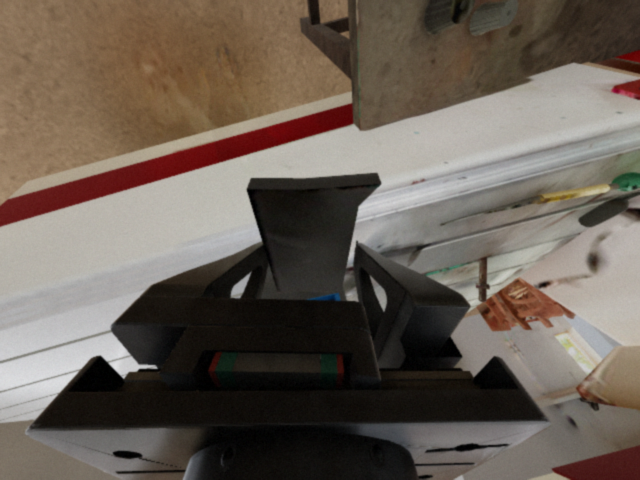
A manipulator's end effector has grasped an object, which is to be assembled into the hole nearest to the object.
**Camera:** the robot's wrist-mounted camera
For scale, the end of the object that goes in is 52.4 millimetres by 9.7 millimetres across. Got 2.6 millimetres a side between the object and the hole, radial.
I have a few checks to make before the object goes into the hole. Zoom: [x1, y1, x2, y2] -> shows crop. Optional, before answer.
[210, 160, 420, 370]
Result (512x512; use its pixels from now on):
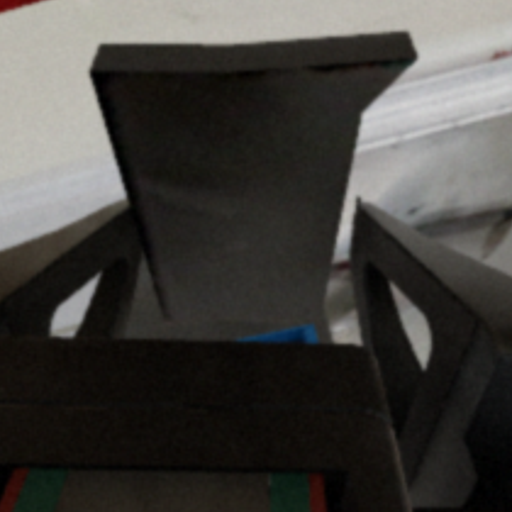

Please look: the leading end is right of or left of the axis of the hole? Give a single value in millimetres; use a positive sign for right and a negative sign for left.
1.8

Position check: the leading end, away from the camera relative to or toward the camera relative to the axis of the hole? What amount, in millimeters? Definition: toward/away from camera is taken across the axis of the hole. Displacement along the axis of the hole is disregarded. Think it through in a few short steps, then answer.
Leading end at (243, 309), hole at (246, 356)
Gap along the axis ≈ 65.5 mm
Pushed straight in, it lands at (253, 373)
Its miss has a component of 17.6 px toward the camera
Scale that way ≈ 2.21 px/mm
Offset = 17.6 / 2.21 = 8.0 mm
Answer: toward, 8.0 mm

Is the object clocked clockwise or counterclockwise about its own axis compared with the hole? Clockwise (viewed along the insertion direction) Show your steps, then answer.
Across its leading end, its midline runs from (167, 312) to (319, 307)
Matched to the hole, that would run from (166, 325) to (317, 295)
So it's rolled about 11° clockwise
Answer: clockwise

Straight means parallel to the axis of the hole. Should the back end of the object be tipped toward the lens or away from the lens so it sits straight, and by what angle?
Toward the lens, 4°

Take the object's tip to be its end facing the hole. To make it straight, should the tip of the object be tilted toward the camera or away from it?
The tip should be tilted 4° away from the camera.
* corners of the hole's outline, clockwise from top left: (181, 354), (304, 328), (312, 359), (185, 386)
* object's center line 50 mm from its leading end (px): (229, 215)
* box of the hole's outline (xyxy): [181, 328, 312, 386]
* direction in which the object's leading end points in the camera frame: [0.03, 0.67, 0.74]
